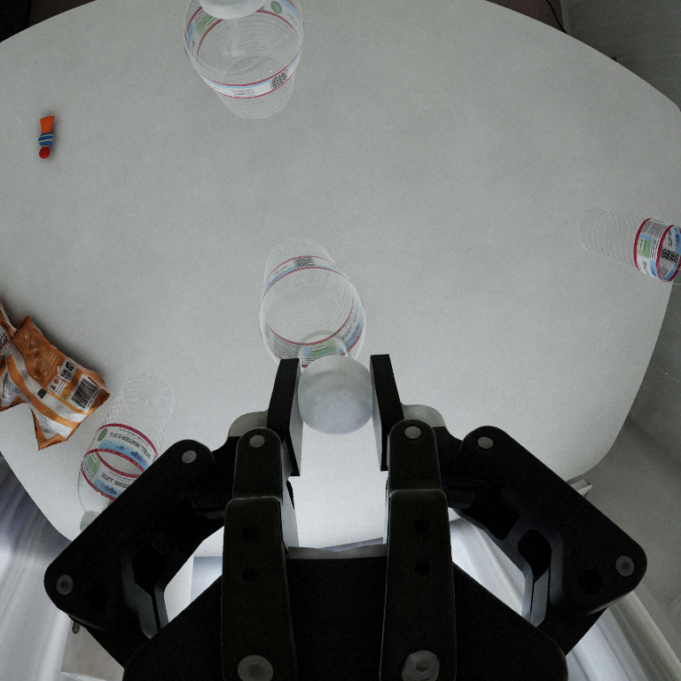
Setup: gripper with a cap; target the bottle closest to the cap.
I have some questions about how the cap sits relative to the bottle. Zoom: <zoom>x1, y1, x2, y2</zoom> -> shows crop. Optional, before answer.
<zoom>250, 300, 410, 460</zoom>
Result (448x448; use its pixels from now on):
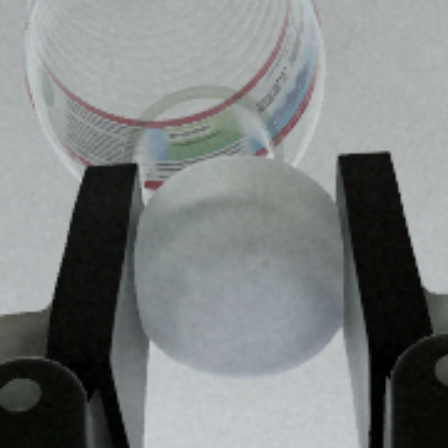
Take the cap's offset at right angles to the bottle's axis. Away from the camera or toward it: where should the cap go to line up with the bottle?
Away from it
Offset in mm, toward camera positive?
7.3 mm
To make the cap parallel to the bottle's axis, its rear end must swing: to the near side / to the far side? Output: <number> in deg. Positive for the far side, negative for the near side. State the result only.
7
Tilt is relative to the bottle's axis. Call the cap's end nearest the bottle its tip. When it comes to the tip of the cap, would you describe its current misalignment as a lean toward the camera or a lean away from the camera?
Away
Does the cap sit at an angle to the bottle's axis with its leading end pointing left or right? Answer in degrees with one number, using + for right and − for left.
9
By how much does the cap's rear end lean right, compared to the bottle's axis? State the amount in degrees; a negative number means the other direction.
-9
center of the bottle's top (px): (212, 191)
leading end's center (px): (241, 250)
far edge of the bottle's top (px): (229, 245)
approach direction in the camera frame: [-0.19, -0.43, 0.88]
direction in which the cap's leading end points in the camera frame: [-0.01, -0.36, 0.93]
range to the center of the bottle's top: 15.8 cm
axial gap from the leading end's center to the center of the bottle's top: 28.5 mm
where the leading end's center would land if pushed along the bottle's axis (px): (209, 150)
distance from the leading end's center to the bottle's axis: 7.4 mm
